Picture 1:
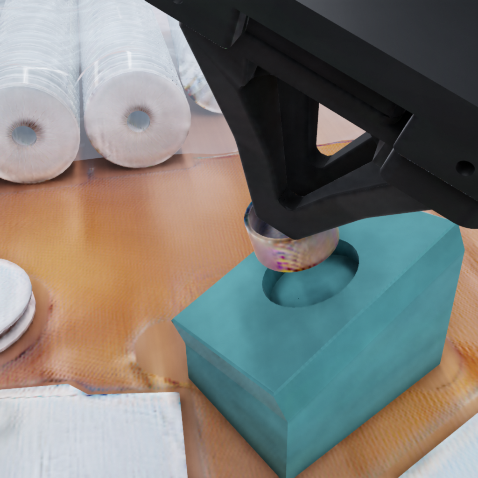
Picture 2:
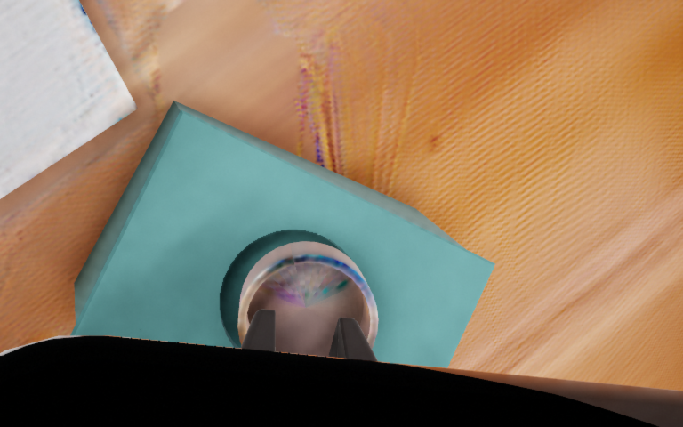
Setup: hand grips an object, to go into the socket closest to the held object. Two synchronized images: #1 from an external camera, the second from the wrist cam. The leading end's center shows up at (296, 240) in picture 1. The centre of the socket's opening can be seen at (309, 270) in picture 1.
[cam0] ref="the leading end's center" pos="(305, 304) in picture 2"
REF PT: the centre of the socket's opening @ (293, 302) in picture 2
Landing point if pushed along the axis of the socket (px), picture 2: (298, 297)

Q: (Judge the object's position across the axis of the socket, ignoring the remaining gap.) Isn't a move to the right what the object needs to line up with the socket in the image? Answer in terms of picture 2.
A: No

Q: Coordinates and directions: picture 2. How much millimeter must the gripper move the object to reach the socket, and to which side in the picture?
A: 1.3 mm to the left
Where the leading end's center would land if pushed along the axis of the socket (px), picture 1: (308, 267)
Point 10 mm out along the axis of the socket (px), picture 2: (297, 308)

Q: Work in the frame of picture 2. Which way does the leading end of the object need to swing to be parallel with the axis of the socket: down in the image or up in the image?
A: Down

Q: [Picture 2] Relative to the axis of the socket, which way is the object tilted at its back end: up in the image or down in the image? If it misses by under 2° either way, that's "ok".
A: Down

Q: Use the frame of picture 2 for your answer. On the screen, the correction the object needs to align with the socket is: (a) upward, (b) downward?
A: (b) downward

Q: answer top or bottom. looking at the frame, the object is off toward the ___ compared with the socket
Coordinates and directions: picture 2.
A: top
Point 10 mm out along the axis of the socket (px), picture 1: (299, 247)
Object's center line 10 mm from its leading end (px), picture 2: (307, 319)
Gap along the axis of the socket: 11.6 mm
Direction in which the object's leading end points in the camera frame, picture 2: [-0.10, -0.17, 0.98]
